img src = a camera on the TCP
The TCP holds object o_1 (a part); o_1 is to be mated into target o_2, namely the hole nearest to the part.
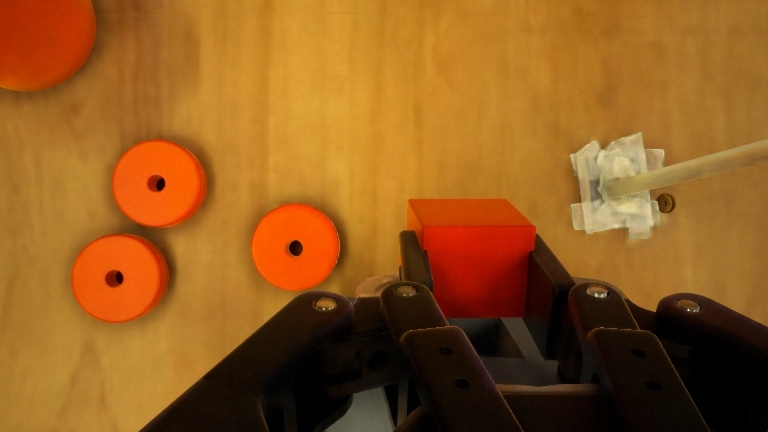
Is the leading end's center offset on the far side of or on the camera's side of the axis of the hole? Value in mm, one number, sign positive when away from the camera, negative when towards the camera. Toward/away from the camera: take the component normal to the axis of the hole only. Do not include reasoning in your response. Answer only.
-7
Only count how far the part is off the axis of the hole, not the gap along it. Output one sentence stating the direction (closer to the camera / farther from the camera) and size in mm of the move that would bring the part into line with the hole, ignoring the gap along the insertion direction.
Move it 7 mm farther from the camera.
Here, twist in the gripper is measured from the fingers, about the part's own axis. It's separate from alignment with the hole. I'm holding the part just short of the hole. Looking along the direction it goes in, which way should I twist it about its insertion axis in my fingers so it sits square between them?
Clockwise
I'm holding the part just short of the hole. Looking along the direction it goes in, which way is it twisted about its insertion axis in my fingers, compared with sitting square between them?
Counterclockwise
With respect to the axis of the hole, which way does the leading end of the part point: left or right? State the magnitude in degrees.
Right, 3°
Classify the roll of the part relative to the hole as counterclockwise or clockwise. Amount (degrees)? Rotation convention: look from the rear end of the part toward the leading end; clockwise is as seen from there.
Counterclockwise, 2°
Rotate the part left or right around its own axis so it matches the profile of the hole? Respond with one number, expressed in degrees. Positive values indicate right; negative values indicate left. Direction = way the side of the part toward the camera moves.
-2
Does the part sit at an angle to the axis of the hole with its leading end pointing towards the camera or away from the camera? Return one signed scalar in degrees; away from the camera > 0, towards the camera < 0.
6
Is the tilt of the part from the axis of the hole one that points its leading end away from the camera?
Yes
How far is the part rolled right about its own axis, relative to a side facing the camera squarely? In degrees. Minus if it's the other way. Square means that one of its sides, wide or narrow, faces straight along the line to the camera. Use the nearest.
13
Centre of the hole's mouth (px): (459, 333)
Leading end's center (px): (463, 295)
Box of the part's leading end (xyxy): [405, 275, 531, 320]
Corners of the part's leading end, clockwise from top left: (405, 276), (501, 275), (531, 318), (416, 320)
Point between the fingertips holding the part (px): (466, 258)
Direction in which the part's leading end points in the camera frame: [-0.01, 0.96, 0.27]
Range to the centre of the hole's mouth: 19.0 cm
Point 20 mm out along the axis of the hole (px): (465, 275)
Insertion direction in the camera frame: [-0.08, 0.98, 0.17]
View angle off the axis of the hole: 69°
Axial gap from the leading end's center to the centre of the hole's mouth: 15 mm
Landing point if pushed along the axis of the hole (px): (458, 341)
